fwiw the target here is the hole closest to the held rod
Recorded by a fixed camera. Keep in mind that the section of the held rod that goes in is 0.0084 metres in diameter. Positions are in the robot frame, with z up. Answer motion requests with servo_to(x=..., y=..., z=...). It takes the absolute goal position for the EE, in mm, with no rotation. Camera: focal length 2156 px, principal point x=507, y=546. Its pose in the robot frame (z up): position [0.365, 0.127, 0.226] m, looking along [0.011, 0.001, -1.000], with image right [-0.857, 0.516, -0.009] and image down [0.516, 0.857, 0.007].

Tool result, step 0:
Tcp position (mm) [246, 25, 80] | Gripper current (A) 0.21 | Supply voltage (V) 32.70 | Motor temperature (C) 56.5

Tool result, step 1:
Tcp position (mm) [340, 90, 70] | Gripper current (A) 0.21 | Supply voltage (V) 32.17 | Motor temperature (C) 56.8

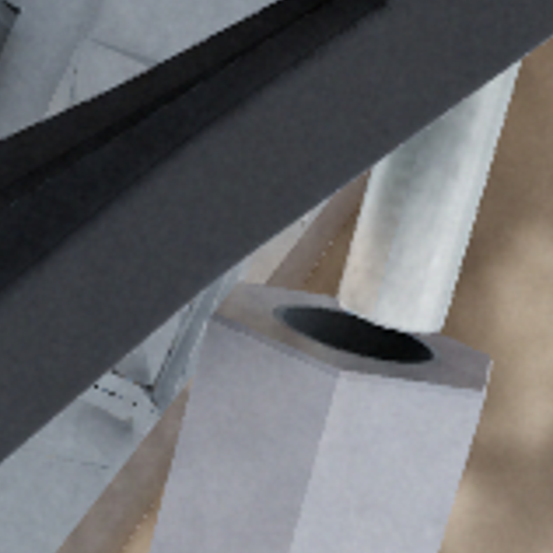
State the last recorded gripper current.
0.21 A

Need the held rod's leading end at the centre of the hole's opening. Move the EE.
servo_to(x=343, y=89, z=61)

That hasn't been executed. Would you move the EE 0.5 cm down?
servo_to(x=340, y=90, z=65)
